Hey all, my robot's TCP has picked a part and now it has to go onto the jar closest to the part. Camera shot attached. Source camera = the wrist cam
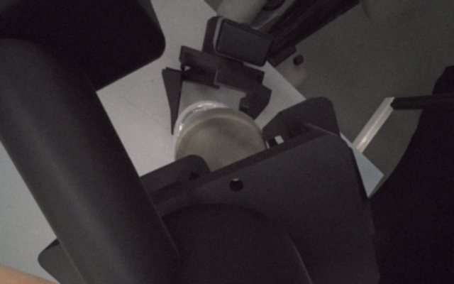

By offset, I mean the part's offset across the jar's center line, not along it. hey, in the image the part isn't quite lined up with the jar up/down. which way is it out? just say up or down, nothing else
down

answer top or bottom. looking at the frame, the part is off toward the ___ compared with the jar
bottom

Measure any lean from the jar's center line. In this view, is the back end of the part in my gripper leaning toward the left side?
Yes

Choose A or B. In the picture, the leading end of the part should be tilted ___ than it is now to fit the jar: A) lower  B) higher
A

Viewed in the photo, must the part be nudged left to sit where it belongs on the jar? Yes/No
Yes

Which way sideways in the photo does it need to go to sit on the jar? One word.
left

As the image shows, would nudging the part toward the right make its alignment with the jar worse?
Yes
